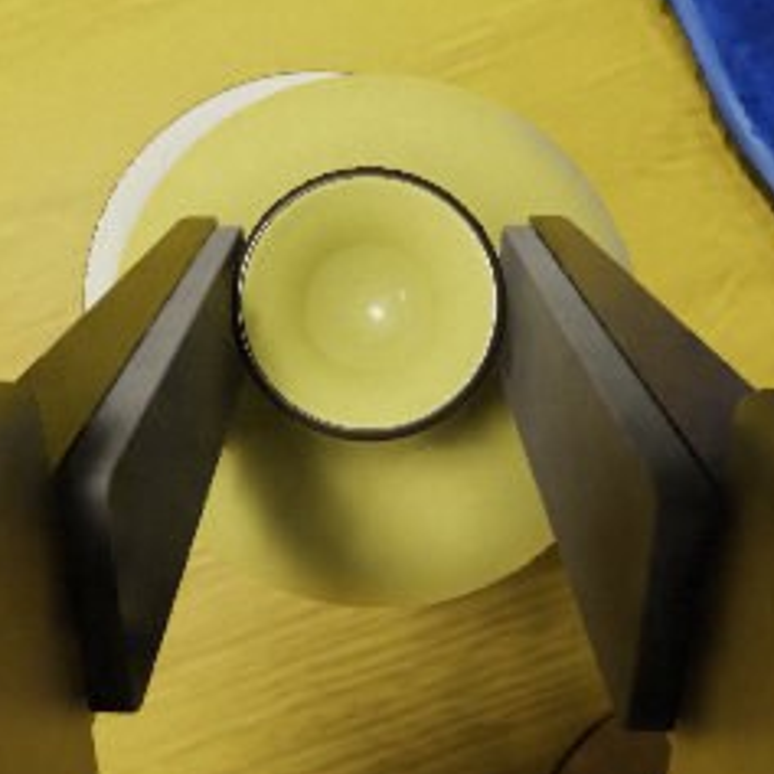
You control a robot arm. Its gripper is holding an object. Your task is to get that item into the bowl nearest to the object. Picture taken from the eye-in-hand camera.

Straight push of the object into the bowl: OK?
No. Swing the object's rear end 3° up in the image, pivoting on its leading end. Shift the object 12 mm left and 13 mm up in the image. Then push it straight in.
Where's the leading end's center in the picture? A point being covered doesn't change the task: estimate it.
(369, 324)
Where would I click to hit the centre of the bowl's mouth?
(308, 282)
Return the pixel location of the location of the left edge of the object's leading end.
(111, 327)
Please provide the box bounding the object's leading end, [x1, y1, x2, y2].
[111, 77, 638, 606]
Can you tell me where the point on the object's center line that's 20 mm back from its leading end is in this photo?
(368, 310)
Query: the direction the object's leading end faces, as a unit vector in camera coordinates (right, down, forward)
[0.06, 0.18, 0.98]
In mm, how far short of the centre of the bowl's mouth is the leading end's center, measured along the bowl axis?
Unclear from nearly end-on: probably 34 to 50 mm. A look from the side would help.
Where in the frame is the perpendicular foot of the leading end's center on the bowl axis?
(284, 236)
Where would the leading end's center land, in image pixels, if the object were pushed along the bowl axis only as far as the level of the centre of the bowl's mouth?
(373, 350)
